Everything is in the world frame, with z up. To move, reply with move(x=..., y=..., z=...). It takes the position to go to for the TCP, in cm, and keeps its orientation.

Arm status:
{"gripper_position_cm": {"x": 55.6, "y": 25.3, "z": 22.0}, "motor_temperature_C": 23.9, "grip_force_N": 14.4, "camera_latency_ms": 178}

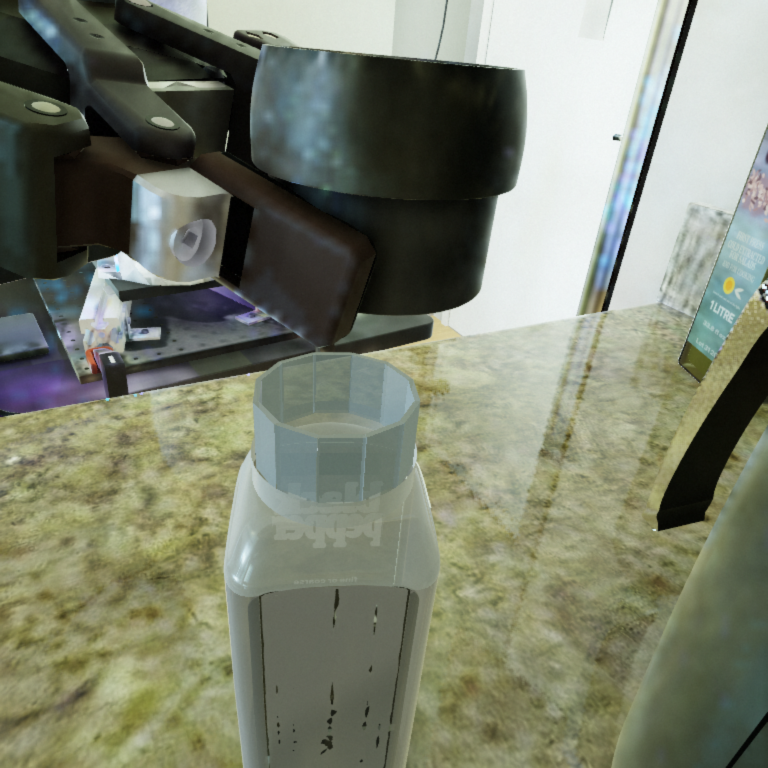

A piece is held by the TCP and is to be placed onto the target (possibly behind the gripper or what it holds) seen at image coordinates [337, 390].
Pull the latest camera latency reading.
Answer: 178 ms
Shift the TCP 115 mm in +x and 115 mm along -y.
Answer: move(x=67.1, y=13.8, z=22.0)
